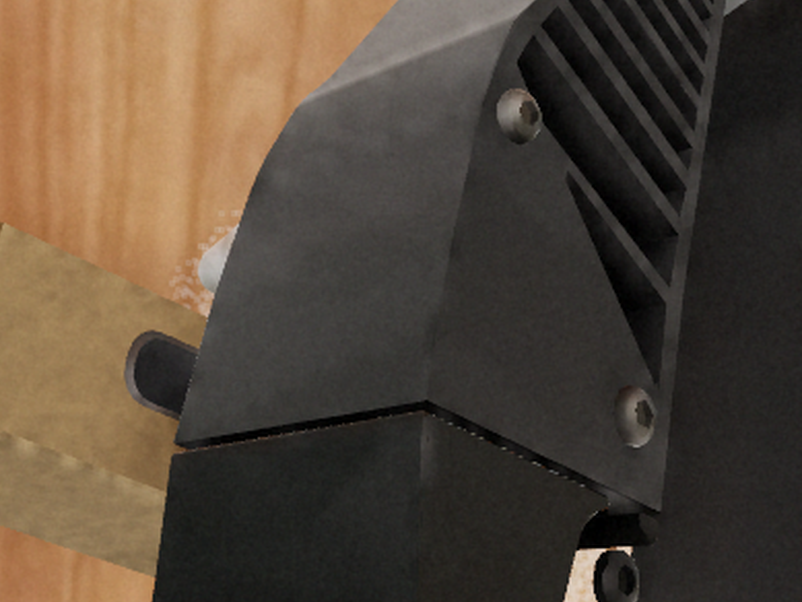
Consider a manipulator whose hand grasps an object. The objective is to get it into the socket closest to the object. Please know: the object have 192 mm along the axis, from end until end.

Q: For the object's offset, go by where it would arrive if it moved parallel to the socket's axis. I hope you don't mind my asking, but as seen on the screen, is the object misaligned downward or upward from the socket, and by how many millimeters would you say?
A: Upward, 8.2 mm

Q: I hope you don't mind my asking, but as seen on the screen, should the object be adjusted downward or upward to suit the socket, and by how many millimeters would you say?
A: Downward, 8.2 mm

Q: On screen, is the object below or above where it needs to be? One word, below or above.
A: above
